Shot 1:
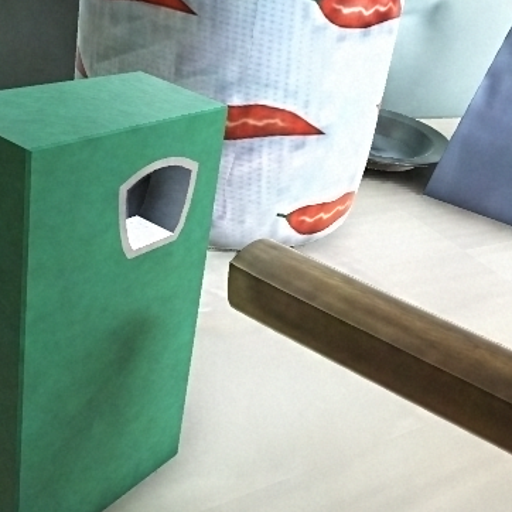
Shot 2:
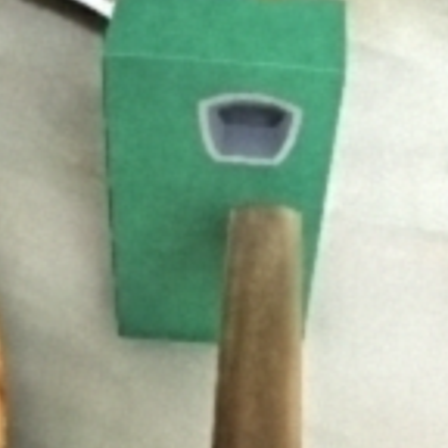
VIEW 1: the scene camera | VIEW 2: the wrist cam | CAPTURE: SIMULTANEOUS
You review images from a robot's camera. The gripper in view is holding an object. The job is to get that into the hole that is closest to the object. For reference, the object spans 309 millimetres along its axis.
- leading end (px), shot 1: [246, 269]
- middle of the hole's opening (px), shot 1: [158, 205]
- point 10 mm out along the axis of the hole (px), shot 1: [196, 224]
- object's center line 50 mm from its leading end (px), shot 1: [483, 389]
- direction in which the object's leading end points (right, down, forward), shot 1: [-0.83, -0.36, 0.42]
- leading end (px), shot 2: [264, 223]
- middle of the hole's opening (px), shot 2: [248, 129]
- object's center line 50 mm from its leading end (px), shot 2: [255, 433]
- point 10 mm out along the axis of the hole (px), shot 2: [245, 161]
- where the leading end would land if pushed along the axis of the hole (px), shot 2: [269, 155]
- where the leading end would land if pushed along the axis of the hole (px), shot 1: [171, 230]

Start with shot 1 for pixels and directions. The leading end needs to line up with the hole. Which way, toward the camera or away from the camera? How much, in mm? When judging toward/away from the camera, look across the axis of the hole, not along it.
toward, 8.0 mm

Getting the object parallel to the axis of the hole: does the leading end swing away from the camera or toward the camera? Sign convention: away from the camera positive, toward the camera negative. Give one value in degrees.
+0.7

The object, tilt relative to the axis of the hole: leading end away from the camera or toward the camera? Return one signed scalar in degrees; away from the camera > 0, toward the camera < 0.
-0.7

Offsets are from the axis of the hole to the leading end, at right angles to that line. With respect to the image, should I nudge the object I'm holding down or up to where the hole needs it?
up
